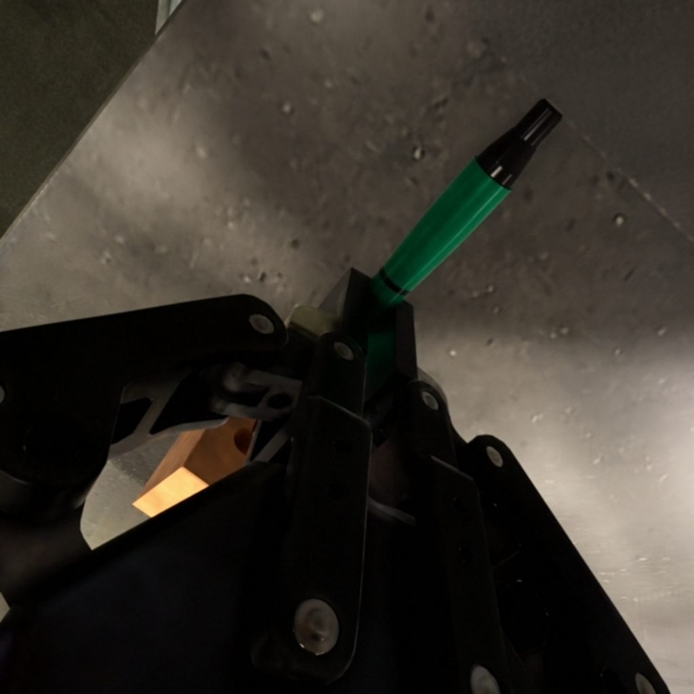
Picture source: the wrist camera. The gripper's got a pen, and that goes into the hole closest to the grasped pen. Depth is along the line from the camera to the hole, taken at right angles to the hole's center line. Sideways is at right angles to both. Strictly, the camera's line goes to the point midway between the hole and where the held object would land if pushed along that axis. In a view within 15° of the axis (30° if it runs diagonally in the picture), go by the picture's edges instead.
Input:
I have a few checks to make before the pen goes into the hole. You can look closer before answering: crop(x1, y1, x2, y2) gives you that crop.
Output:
crop(200, 380, 300, 480)
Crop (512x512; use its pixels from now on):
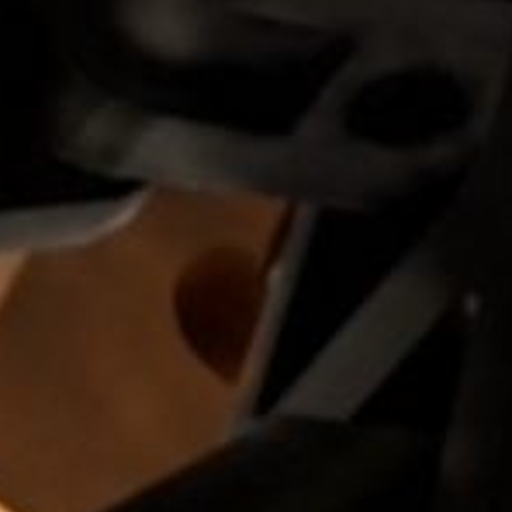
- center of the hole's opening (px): (236, 316)
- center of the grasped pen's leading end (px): (277, 280)
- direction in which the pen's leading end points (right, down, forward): [-0.55, 0.59, 0.59]
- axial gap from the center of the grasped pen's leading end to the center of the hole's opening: 2.5 mm
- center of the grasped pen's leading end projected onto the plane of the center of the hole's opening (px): (258, 293)
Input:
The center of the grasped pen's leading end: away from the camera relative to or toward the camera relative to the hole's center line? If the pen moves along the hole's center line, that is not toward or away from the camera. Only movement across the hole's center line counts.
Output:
away
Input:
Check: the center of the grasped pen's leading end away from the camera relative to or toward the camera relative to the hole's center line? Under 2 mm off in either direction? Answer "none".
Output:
away
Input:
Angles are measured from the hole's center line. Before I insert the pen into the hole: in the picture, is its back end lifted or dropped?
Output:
Lifted
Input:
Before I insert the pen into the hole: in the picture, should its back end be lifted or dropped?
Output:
Dropped
